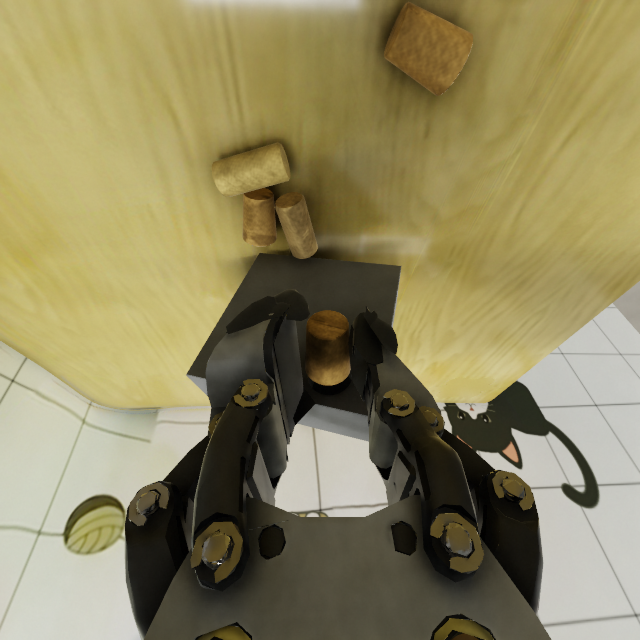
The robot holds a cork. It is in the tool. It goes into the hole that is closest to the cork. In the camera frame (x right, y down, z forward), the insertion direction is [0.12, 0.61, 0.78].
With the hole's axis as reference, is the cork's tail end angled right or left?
right

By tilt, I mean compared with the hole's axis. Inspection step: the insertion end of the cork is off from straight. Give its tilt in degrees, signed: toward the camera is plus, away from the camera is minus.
5°

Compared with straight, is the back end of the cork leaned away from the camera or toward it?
Away from the camera
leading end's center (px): (327, 366)
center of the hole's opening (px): (329, 373)
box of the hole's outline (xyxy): [307, 354, 352, 395]
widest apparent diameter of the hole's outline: 46 px
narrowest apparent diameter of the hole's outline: 41 px
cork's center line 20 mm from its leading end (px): (327, 340)
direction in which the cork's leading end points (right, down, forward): [0.02, 0.70, 0.71]
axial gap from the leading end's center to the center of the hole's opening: 7.9 mm
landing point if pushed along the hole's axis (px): (329, 373)
